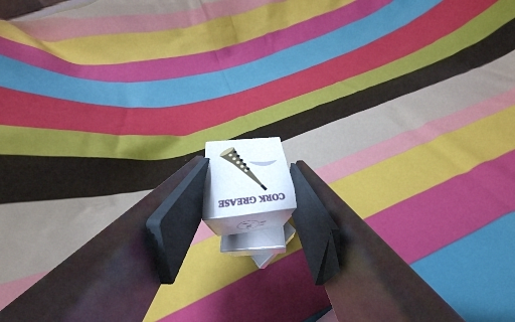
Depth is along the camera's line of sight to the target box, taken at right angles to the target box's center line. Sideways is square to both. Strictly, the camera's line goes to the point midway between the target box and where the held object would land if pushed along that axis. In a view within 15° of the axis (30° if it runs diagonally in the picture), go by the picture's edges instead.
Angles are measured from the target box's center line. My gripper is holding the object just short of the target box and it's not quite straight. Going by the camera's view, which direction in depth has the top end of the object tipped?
Toward the camera

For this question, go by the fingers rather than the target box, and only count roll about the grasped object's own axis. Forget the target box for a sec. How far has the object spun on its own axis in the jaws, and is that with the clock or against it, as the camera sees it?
9 degrees against the clock

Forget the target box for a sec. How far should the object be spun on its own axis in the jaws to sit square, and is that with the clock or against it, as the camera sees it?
9 degrees with the clock

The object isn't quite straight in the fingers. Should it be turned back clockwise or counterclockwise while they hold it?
It should be turned back clockwise, 9 degrees.

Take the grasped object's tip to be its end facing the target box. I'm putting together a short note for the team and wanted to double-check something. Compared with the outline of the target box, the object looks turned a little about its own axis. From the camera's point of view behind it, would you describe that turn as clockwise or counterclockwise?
Counterclockwise

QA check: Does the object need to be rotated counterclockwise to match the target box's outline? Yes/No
No

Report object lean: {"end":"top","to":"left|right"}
{"end":"top","to":"right"}

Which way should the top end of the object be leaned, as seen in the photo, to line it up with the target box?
Left

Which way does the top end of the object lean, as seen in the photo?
Right

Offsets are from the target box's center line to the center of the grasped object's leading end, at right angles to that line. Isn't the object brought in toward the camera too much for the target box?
No
